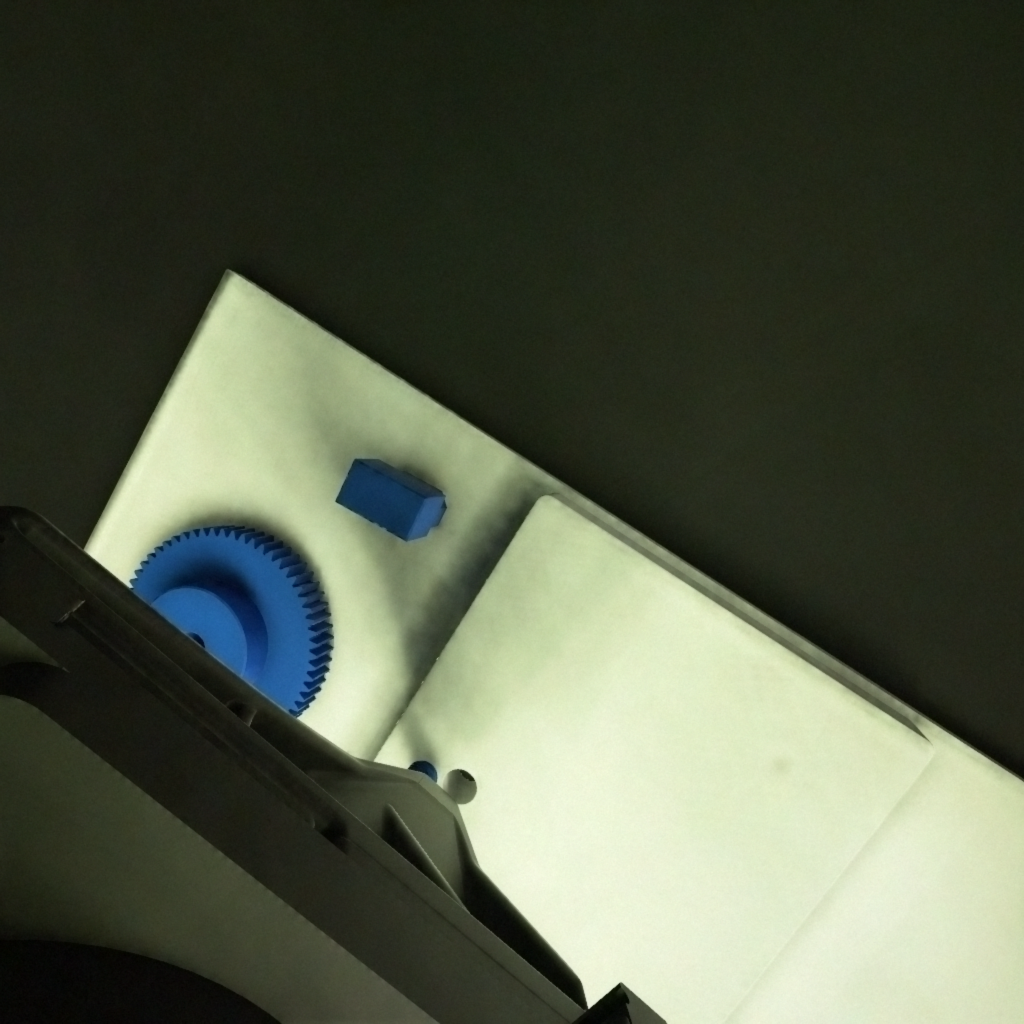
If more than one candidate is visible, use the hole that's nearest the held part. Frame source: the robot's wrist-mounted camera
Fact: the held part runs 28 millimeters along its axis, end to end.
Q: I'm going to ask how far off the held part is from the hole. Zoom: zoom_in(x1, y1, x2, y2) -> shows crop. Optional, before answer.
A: zoom_in(330, 670, 510, 850)
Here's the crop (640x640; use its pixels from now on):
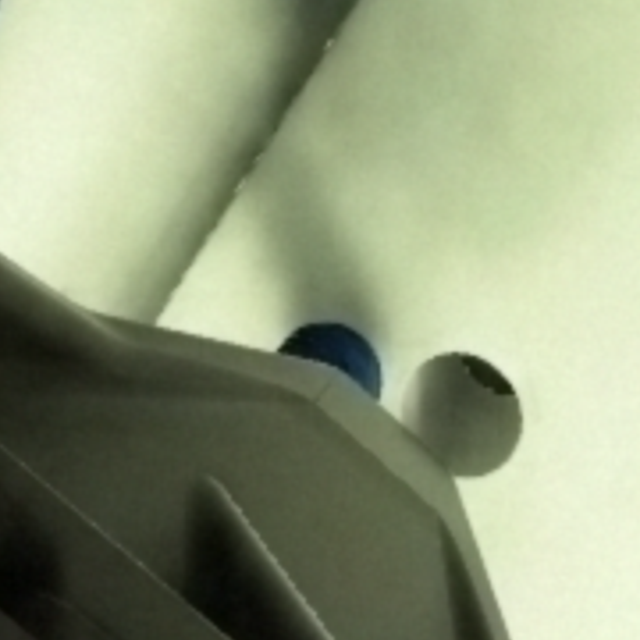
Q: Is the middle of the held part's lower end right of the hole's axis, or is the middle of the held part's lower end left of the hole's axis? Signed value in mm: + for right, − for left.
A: -9
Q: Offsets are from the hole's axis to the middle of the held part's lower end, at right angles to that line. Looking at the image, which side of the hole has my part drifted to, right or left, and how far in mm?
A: Left, 9 mm
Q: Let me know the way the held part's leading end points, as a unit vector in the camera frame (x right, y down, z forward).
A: [0.13, 0.02, 0.99]
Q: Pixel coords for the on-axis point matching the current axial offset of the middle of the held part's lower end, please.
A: (449, 431)
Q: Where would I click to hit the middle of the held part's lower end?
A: (327, 376)
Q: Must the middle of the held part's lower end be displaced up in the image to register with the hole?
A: no
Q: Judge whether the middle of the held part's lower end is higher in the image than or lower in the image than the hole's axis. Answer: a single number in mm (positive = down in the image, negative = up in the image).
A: -3
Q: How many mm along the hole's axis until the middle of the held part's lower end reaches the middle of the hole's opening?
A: 3 mm
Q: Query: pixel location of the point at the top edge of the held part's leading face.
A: (328, 319)
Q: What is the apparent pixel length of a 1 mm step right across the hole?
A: 13.4
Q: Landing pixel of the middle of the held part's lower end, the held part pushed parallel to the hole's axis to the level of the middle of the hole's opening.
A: (340, 361)
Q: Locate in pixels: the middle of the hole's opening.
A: (460, 415)
